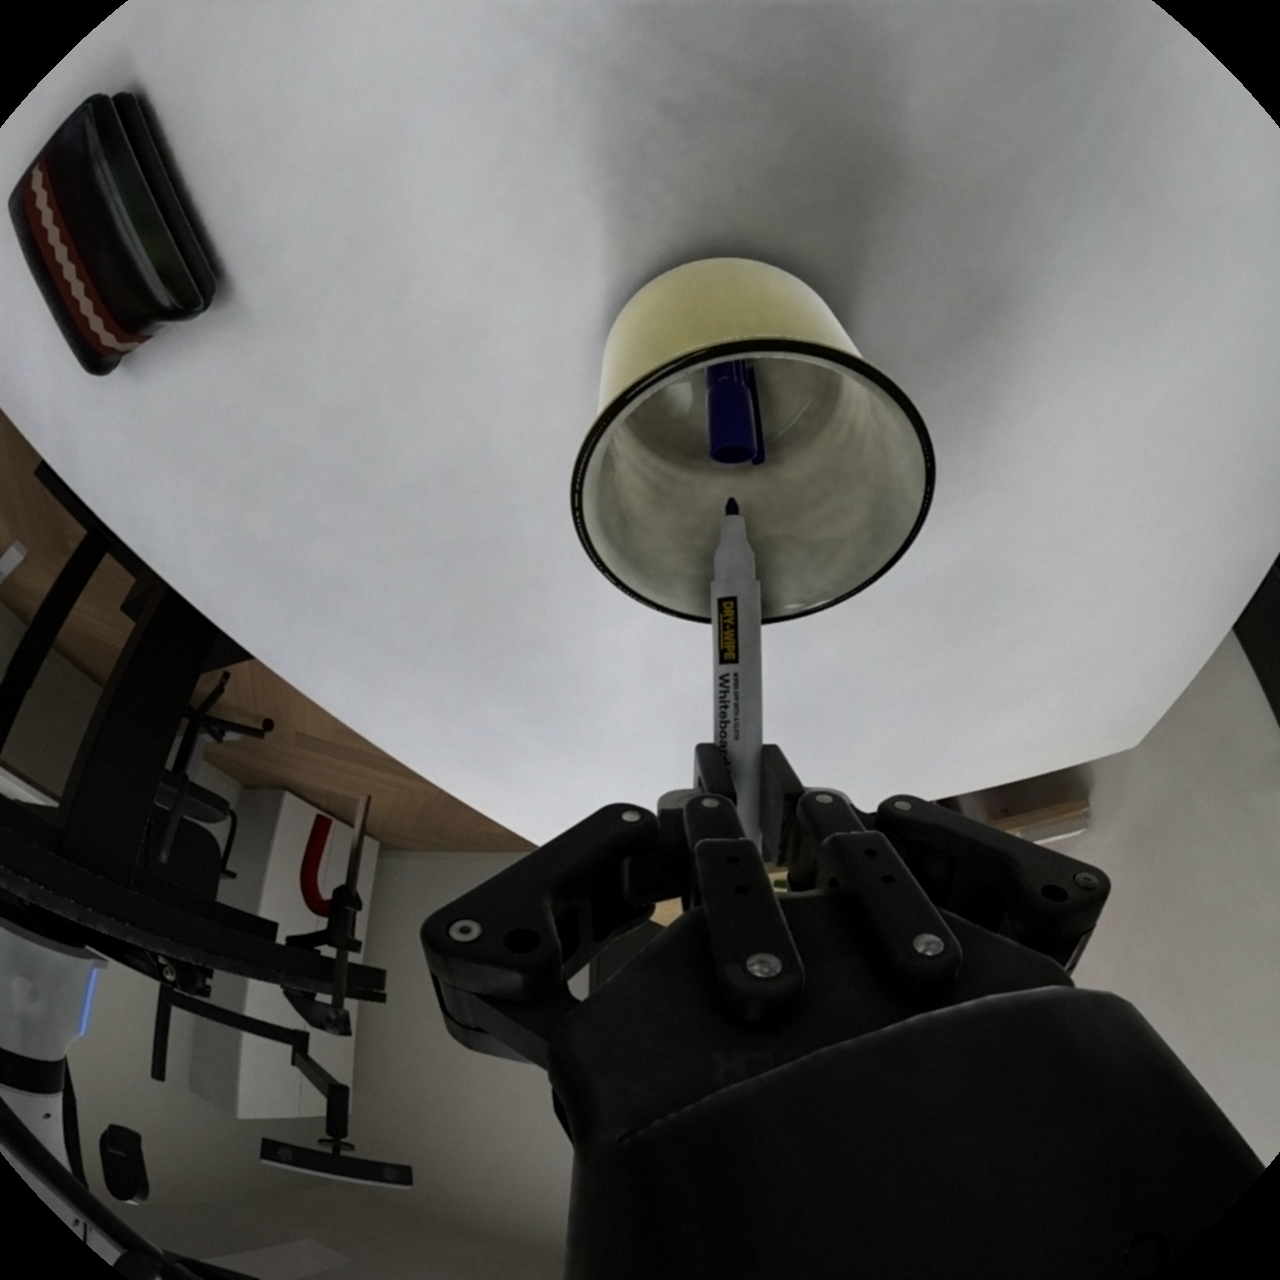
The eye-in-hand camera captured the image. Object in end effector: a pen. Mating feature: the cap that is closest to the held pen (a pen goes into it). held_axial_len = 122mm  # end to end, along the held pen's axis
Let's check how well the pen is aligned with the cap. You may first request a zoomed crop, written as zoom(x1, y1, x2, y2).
zoom(610, 420, 810, 620)
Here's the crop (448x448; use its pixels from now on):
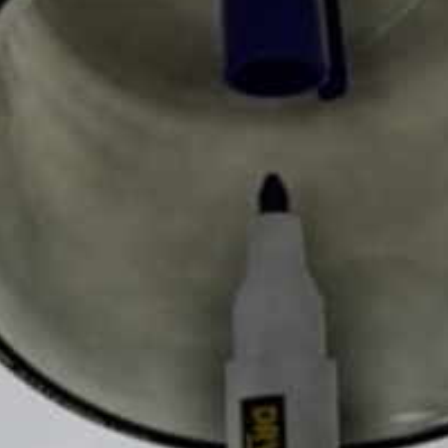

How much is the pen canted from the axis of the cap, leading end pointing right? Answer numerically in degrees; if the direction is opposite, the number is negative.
0.4

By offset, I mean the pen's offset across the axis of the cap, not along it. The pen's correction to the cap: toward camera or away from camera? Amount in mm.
Toward camera, 2.4 mm.

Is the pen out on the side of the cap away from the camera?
Yes

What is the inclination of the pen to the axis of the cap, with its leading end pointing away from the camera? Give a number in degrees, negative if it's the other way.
0.5
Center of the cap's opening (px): (275, 77)
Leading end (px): (272, 172)
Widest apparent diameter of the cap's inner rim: 90 px
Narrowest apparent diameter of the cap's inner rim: 39 px
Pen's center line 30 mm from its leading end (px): (280, 375)
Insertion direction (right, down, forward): [-0.01, -0.99, 0.12]
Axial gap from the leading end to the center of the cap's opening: 14.1 mm
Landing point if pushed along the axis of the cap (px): (266, 84)
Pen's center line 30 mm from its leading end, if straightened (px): (282, 376)
